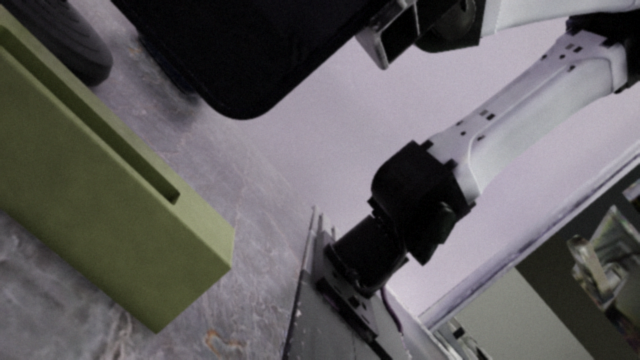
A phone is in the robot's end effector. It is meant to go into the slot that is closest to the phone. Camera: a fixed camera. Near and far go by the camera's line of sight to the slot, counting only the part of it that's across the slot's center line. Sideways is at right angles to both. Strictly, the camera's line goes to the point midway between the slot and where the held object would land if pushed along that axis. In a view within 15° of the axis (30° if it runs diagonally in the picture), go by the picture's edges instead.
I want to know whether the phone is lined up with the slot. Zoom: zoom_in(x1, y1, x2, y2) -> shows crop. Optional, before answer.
zoom_in(10, 0, 320, 310)
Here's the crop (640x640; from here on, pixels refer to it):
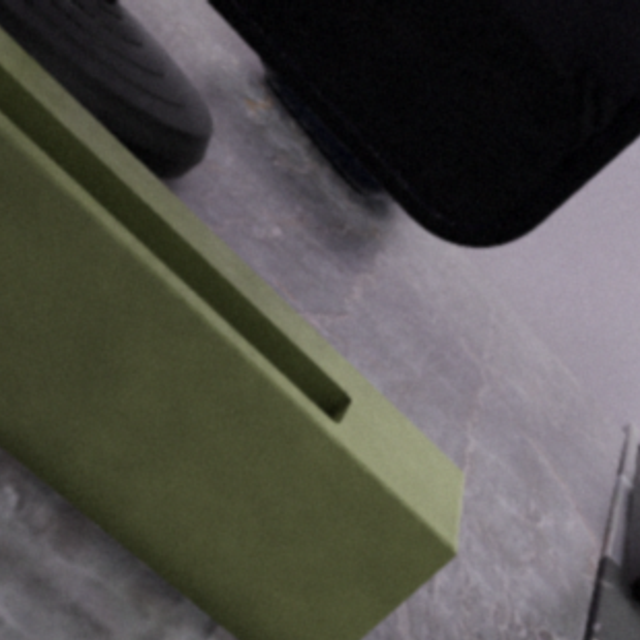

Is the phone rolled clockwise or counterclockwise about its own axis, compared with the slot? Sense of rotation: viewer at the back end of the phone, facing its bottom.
clockwise

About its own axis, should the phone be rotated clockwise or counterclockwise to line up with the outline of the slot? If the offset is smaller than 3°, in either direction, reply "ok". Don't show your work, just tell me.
ok

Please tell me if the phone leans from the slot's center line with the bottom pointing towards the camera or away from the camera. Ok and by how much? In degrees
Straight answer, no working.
away, 7°

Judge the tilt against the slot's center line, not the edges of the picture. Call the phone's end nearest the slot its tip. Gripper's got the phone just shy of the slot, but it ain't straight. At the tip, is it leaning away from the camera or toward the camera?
Away

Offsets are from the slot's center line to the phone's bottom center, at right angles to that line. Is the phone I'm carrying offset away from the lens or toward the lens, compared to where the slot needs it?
It's offset away from the lens.

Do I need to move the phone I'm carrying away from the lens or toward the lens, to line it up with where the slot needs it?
I need to move it toward the lens.

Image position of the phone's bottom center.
[316, 106]

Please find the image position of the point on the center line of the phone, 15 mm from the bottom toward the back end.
[380, 44]

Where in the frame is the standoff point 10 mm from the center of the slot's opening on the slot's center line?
[210, 202]

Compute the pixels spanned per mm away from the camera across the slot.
2.0

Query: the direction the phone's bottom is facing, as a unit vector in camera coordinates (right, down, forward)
[-0.76, 0.62, 0.20]

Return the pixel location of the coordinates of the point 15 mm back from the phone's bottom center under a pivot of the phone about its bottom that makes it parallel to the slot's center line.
[382, 44]

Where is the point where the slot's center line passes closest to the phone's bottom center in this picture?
[312, 106]

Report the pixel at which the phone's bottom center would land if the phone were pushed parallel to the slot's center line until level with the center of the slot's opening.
[172, 241]
